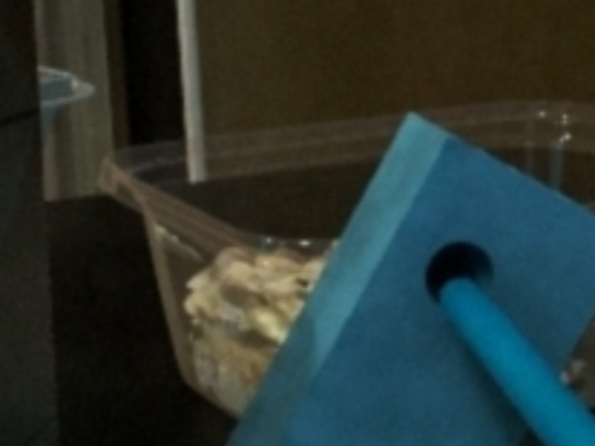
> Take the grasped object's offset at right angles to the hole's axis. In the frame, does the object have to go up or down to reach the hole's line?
It has to go up in the frame.

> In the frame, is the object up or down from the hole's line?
It's down from the line in the frame.

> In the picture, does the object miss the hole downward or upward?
It misses downward in the picture.

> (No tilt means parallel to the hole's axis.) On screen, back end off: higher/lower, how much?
Lower, 3°

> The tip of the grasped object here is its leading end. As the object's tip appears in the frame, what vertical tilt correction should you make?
Tip tilted down
